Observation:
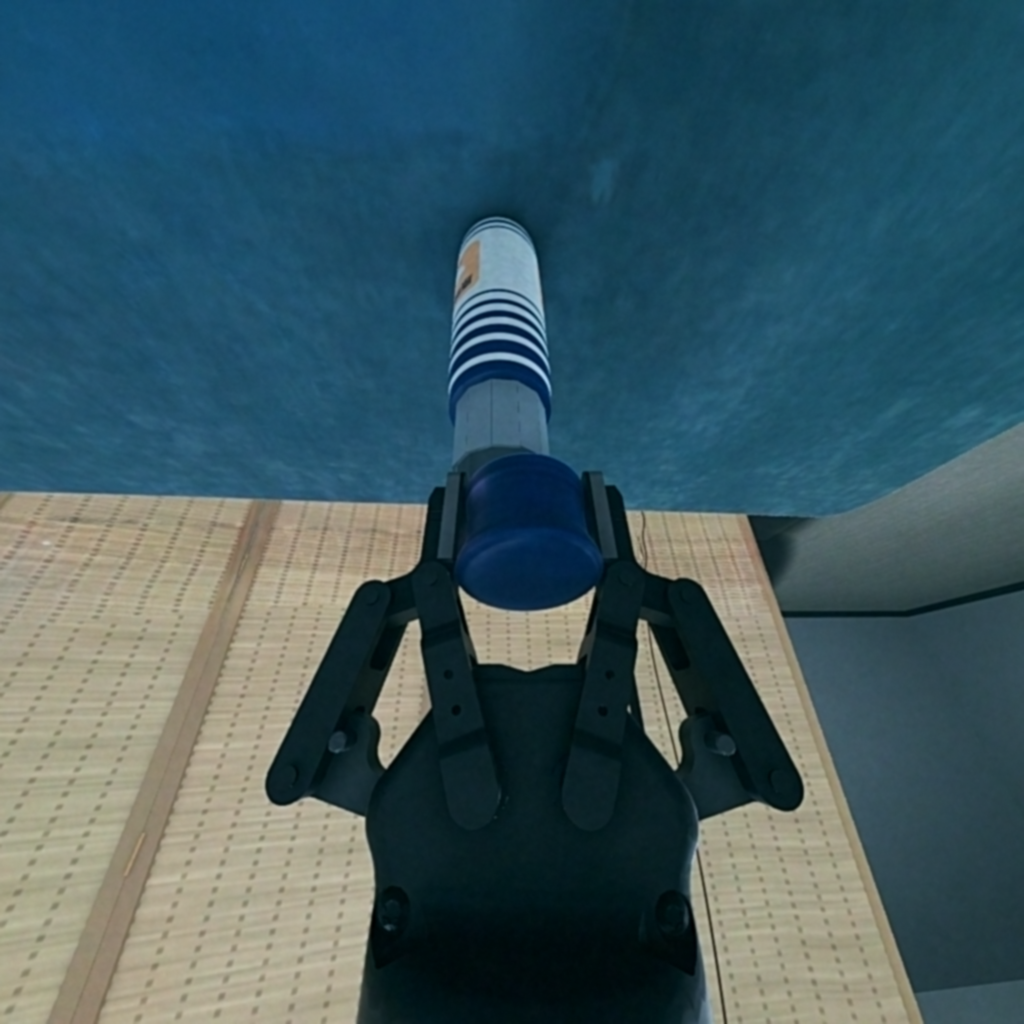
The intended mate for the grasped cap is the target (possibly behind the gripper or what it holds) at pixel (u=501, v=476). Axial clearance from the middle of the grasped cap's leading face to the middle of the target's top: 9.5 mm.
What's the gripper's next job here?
Swing the grasped cap's rear end 11.2 degrees further from the camera, pivoting on its leading end. Shift the grasped cap 9 mm to the left and 2 mm nearer to the camera. Then push it straight on.
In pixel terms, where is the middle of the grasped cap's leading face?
[524, 498]
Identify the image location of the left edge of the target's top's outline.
[451, 478]
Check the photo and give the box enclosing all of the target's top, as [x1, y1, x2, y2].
[452, 444, 550, 502]
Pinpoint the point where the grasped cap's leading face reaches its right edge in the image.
[582, 496]
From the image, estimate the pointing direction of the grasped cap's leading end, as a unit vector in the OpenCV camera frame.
[-0.02, -0.75, 0.66]
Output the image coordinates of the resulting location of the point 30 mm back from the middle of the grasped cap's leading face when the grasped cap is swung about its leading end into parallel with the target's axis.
[527, 568]
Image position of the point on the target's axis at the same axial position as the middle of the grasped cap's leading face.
[501, 496]
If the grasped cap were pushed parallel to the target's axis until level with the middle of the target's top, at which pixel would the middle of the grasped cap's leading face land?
[523, 479]
